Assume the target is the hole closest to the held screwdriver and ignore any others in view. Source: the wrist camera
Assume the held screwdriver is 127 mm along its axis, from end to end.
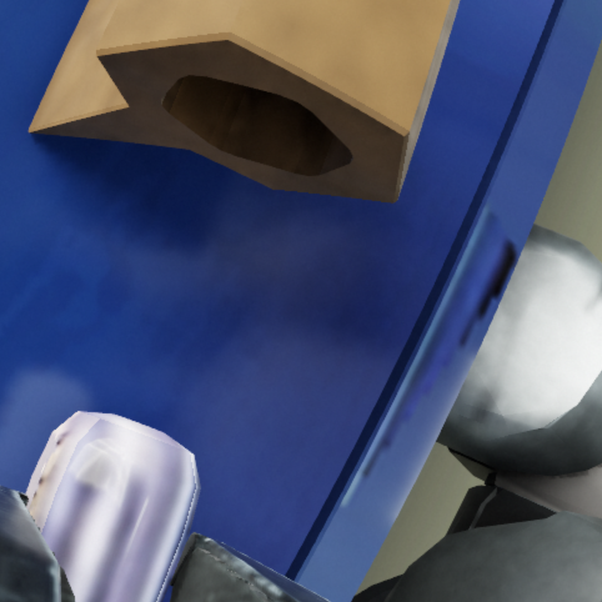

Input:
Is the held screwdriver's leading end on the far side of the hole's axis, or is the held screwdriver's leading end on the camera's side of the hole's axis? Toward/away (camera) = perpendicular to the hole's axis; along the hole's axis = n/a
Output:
Far side

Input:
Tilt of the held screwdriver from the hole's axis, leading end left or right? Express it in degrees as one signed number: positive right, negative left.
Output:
-0.4

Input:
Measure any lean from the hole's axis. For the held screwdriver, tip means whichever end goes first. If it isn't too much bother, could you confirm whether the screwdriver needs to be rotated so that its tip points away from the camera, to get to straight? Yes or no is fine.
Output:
No

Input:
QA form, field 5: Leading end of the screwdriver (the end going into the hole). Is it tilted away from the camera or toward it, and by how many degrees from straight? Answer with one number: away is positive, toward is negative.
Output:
4.3°

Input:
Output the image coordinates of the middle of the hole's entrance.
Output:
[254, 129]

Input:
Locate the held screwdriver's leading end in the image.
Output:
[139, 424]

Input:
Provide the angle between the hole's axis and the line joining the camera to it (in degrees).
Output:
68.4°

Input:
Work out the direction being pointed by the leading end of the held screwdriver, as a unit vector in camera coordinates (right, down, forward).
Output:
[0.35, -0.94, 0.03]

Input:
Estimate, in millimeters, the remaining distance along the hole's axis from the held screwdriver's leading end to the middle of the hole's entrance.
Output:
33.7 mm

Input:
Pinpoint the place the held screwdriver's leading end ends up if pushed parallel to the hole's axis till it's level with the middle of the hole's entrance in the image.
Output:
[250, 136]

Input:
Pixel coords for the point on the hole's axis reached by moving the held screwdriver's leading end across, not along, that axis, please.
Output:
[139, 425]
